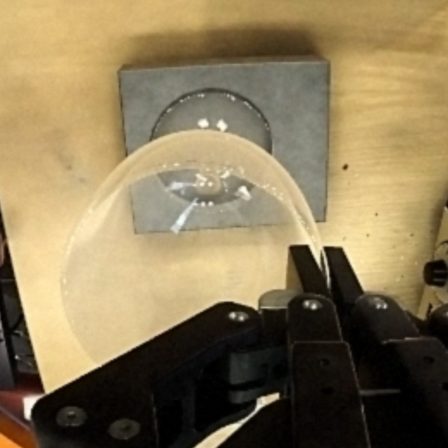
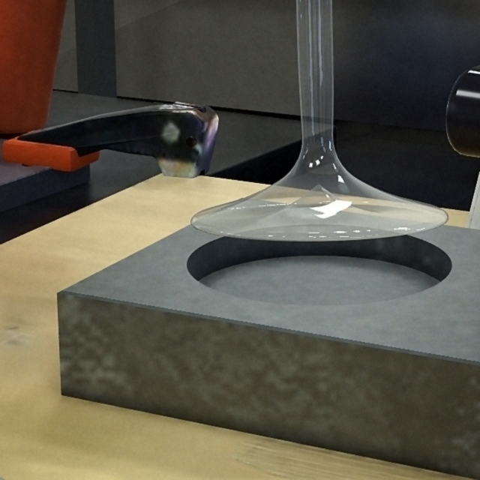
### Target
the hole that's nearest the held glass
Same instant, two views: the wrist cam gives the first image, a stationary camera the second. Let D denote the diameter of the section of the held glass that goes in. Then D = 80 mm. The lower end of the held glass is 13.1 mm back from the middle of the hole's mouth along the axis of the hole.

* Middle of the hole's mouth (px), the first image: (211, 148)
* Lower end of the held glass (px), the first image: (212, 153)
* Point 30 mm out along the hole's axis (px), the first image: (213, 162)
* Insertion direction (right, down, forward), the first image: [-0.05, -0.42, 0.91]
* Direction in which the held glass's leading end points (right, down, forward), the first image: [0.04, -0.32, 0.95]
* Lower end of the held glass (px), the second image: (319, 221)
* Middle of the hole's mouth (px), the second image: (318, 262)
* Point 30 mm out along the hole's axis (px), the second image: (319, 169)
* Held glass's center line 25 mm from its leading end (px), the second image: (317, 141)
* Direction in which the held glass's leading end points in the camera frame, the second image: [0.03, 0.99, 0.16]
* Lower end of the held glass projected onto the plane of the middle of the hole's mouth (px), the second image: (319, 261)
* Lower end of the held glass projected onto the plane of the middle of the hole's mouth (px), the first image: (211, 147)
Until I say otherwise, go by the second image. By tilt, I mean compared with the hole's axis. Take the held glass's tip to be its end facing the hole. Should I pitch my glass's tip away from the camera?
Yes.
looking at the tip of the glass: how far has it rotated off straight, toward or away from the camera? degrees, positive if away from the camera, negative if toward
-8°
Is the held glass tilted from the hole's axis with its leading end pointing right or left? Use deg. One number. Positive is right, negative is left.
1
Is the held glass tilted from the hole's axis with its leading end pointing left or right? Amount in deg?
1° right
